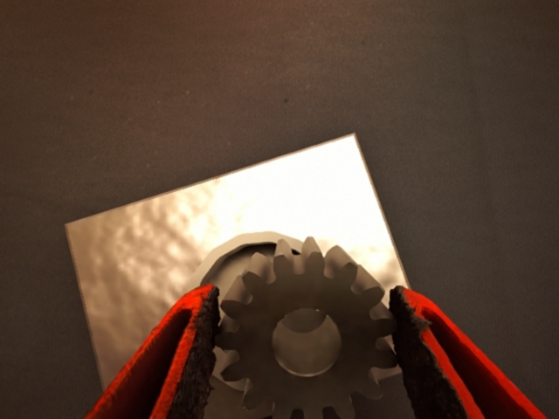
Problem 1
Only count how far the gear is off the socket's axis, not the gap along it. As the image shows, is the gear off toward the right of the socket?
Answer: Yes
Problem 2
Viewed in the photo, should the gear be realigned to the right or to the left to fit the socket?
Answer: Left
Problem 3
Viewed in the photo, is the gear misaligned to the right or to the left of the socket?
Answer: Right
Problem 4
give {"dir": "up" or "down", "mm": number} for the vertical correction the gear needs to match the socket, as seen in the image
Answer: {"dir": "down", "mm": 3.8}
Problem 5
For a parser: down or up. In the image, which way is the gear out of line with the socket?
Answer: up
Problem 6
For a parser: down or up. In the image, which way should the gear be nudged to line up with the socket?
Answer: down
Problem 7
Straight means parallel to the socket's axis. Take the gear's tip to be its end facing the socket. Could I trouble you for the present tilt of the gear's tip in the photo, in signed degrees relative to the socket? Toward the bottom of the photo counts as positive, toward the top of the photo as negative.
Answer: -10°
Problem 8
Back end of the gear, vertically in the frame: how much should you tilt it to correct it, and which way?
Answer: 10°, up
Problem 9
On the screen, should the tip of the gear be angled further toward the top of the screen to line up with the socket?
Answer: No
